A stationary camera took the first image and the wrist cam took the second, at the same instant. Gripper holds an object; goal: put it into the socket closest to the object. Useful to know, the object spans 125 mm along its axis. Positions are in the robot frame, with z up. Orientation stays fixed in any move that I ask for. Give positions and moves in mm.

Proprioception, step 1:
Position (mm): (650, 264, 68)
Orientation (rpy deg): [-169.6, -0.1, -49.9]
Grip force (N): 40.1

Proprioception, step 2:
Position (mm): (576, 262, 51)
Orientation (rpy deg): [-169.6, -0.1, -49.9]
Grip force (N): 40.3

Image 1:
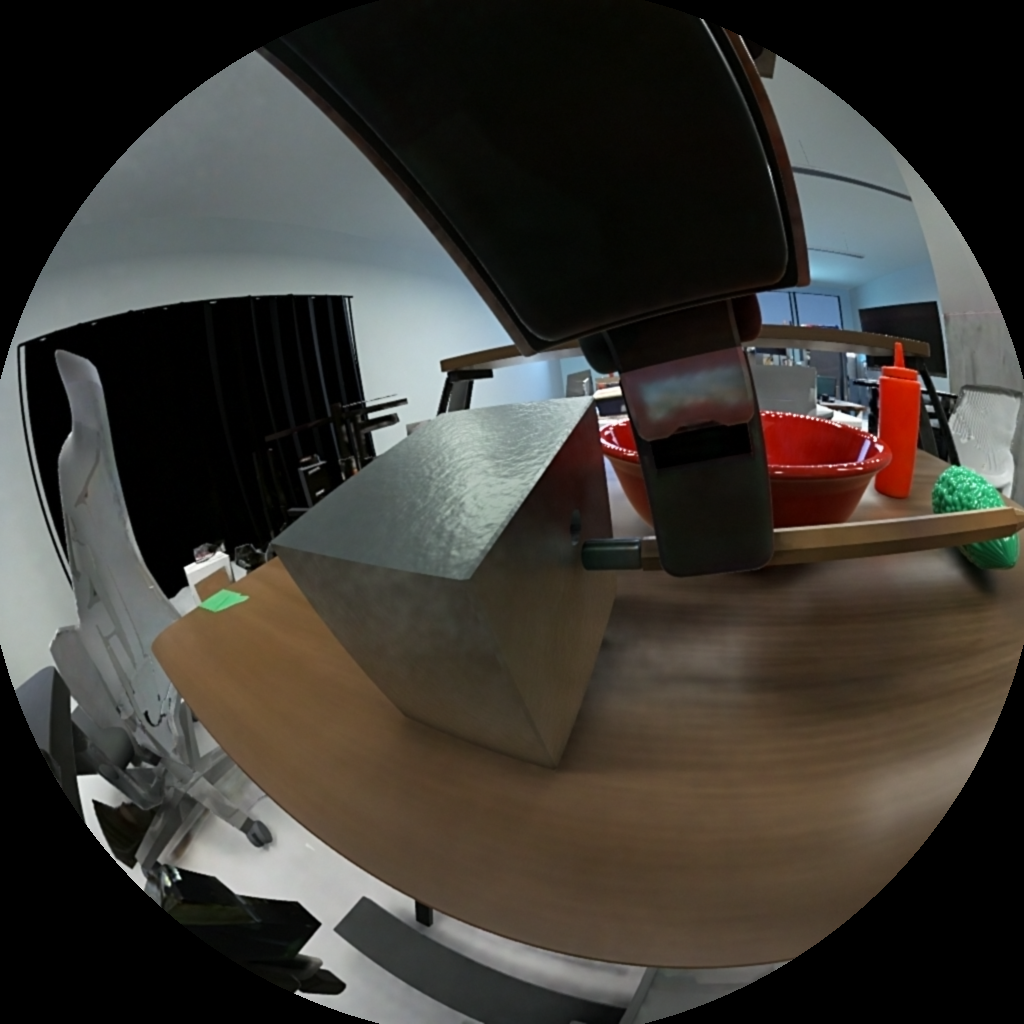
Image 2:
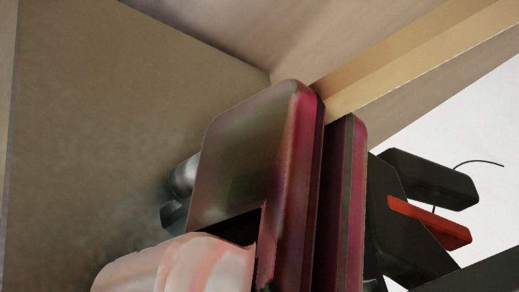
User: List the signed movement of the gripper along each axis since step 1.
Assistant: (-74, -2, -17)
